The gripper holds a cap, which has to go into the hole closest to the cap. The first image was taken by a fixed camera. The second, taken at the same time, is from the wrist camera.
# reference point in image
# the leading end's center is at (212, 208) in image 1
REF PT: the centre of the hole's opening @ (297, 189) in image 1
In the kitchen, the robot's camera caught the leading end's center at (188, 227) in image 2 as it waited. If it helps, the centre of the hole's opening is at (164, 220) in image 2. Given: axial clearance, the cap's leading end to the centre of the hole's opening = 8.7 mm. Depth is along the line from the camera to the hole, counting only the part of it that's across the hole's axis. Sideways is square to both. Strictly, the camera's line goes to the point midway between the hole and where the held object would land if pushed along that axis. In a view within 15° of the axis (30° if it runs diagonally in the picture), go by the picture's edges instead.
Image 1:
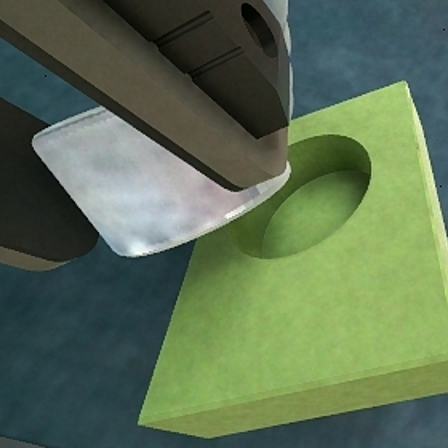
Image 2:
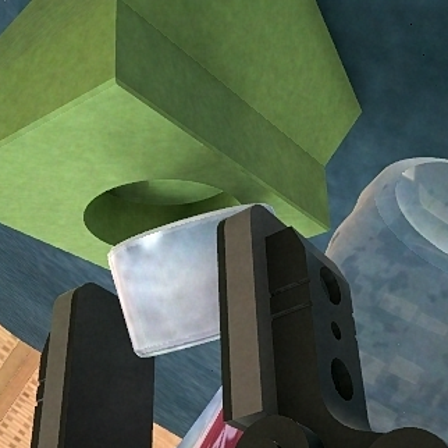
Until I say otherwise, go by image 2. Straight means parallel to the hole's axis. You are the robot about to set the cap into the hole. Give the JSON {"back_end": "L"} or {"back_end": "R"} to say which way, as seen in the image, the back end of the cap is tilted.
{"back_end": "R"}

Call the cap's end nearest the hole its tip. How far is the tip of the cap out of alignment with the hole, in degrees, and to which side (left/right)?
15 degrees, left

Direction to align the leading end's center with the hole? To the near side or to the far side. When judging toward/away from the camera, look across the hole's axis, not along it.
Far side

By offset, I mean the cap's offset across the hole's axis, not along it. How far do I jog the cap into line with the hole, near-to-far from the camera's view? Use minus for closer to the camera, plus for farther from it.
+13.9 mm

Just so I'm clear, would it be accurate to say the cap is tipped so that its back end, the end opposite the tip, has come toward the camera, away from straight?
No
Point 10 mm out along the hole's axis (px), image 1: (271, 157)
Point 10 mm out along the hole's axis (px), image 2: (165, 263)
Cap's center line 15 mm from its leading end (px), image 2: (210, 302)
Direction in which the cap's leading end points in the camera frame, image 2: [-0.28, -0.96, 0.02]
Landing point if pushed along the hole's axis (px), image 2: (187, 187)
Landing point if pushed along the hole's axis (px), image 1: (241, 233)
